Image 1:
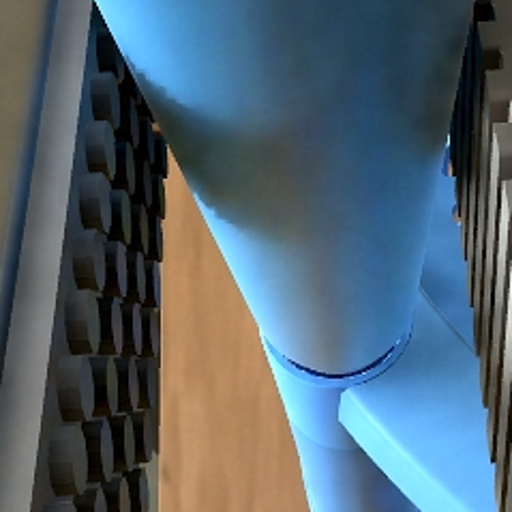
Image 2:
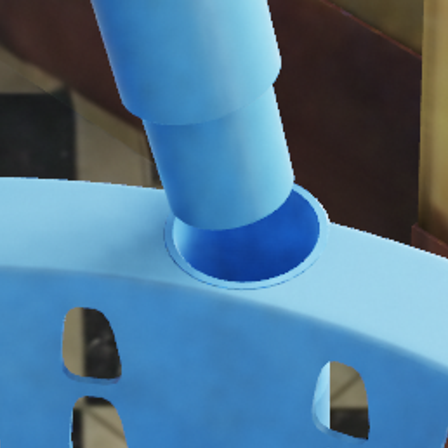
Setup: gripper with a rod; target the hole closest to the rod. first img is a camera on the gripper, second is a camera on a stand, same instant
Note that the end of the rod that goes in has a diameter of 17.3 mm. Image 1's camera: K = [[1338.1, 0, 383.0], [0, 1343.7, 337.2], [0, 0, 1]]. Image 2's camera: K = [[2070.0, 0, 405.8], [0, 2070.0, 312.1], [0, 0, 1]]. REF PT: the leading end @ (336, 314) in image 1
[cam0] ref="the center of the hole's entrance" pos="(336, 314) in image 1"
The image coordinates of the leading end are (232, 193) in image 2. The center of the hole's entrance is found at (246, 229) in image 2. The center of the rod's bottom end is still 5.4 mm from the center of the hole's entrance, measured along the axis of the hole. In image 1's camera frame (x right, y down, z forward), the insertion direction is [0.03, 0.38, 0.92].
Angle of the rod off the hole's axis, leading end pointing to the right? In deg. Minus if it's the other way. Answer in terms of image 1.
0
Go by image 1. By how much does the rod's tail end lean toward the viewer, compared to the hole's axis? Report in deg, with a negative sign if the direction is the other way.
+14
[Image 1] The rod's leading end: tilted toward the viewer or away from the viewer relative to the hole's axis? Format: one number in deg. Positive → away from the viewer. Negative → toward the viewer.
+14
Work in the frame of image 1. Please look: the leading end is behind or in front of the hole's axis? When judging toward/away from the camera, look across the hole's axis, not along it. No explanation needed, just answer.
in front
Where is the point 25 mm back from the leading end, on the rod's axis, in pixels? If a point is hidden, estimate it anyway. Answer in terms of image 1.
(332, 278)
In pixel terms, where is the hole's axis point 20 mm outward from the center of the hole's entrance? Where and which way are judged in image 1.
(327, 254)
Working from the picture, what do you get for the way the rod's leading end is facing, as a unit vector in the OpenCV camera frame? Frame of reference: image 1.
[-0.01, 0.16, 0.99]
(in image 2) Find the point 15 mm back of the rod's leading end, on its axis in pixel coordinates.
(206, 100)
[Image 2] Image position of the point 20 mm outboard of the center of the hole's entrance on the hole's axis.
(240, 119)
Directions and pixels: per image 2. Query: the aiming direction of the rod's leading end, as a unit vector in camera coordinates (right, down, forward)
[0.17, 0.77, 0.61]
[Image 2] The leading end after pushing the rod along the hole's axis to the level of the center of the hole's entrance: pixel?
(234, 221)
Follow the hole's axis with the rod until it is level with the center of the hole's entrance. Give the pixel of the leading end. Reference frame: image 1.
(339, 329)
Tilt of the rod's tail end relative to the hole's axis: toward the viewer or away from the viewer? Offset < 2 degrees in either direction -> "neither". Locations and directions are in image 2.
away
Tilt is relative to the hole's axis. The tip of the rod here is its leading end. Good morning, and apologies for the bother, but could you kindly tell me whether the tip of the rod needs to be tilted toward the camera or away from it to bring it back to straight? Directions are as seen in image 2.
Away
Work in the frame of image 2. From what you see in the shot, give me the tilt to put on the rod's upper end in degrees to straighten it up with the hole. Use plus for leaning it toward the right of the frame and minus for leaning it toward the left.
10°
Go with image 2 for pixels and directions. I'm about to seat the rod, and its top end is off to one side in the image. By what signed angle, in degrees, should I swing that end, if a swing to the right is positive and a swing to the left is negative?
10°
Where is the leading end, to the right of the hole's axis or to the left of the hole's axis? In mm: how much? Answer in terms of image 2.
1.6 mm left
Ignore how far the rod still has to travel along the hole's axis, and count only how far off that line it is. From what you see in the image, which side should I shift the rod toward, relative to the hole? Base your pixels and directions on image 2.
The right
